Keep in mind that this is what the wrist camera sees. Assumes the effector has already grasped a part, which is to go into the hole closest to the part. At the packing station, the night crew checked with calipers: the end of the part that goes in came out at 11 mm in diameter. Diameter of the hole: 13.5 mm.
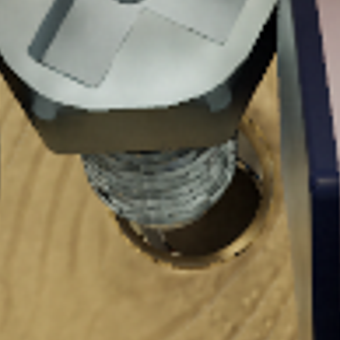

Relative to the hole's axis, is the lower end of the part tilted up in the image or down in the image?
Down
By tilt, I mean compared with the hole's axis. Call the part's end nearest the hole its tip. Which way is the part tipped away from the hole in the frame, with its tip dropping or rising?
dropping
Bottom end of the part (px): (165, 177)
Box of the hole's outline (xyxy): [107, 97, 274, 266]
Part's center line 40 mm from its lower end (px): (135, 13)
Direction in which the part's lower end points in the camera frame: [0.06, 0.38, 0.92]
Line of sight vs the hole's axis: 2°
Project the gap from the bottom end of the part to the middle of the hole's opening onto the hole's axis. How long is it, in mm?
Can't tell exactly when looking along the axis: probably 1 to 22 mm. A look from the side would settle it.
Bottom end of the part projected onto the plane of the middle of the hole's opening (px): (168, 184)
